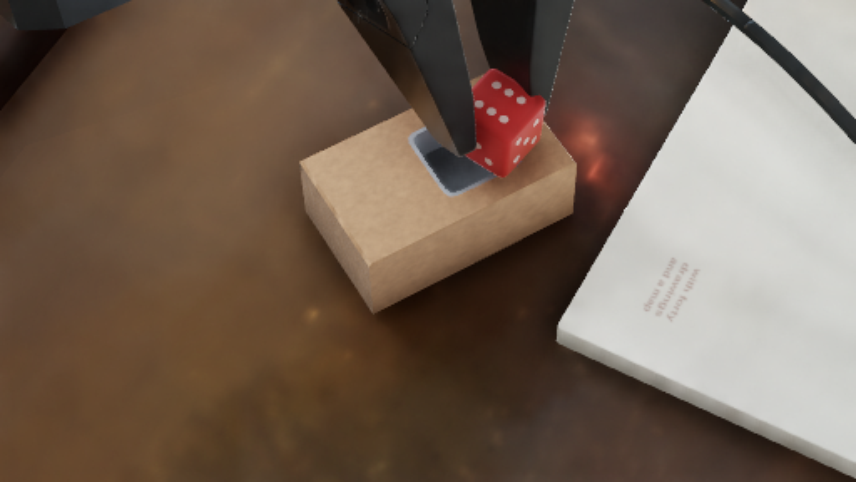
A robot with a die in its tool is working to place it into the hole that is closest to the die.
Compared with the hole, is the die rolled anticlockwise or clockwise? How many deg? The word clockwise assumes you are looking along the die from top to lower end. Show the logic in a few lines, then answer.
Across its lower end, its midline runs from (467, 126) to (523, 161)
Matched to the hole, that would run from (477, 119) to (513, 168)
So it's rolled about 23° anticlockwise
Answer: Anticlockwise, 23°
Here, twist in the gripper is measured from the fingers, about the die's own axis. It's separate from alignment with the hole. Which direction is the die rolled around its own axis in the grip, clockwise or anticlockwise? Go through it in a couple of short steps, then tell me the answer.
Across its lower end, its midline runs from (467, 126) to (523, 161)
Square in the fingers, that would run from (476, 120) to (515, 167)
So it's rolled about 20° anticlockwise
Answer: Anticlockwise
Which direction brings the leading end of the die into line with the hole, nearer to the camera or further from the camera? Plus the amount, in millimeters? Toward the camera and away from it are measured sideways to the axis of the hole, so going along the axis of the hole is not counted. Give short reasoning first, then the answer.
Lower end at (495, 143), hole at (464, 149)
Gap along the axis ≈ 1.3 mm
Pushed straight in, it lands at (495, 147)
Its miss has a component of 2.3 px further from the camera
Scale that way ≈ 3.96 px/mm
Offset = 2.3 / 3.96 = 0.6 mm
Answer: Nearer, 0.6 mm
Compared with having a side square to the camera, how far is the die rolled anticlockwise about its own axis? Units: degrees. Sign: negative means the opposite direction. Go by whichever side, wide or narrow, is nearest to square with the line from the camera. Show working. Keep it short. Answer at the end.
Across its lower end, its midline runs from (467, 126) to (523, 161)
Square to the camera, that would run from (461, 139) to (529, 147)
So it's rolled about 31° clockwise
Answer: -31
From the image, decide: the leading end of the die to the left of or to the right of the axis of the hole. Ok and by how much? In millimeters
Right, 6.4 mm
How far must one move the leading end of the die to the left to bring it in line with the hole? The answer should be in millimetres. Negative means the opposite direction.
6.4
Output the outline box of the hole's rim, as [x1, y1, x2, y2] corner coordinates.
[409, 104, 520, 195]
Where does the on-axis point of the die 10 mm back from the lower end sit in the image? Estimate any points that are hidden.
(498, 114)
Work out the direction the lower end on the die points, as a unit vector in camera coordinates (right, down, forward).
[-0.03, 0.54, 0.84]
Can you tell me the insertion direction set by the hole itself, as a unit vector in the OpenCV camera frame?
[0.02, 0.54, 0.84]
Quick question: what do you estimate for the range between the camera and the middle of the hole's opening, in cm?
37.9 cm
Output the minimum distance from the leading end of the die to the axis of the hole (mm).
6.4 mm
